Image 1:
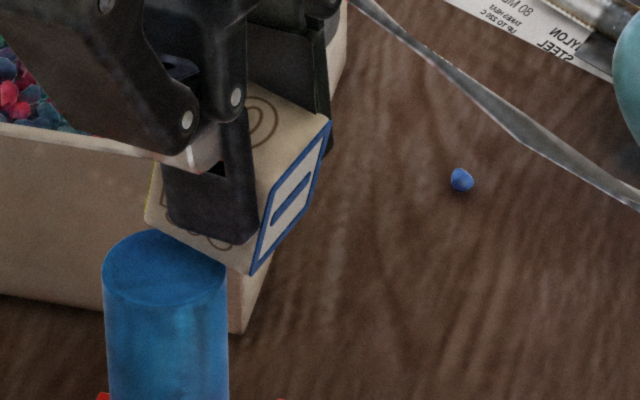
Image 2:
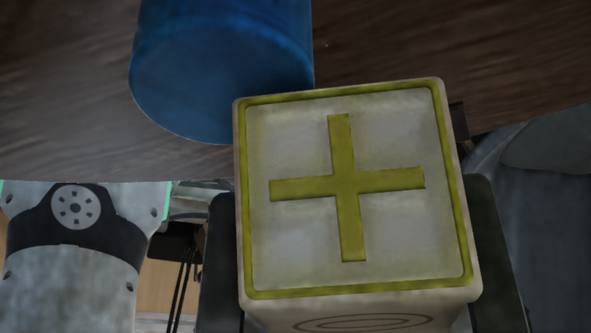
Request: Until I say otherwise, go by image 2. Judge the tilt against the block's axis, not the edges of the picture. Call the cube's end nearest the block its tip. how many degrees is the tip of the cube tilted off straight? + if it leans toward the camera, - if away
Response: +9.0°

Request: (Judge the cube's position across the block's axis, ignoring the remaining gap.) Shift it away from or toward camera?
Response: Toward

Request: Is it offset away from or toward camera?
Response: Away

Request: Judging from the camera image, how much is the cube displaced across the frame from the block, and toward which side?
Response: 18.9 mm toward the right

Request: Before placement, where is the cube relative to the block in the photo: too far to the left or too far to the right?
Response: It's too far to the right.
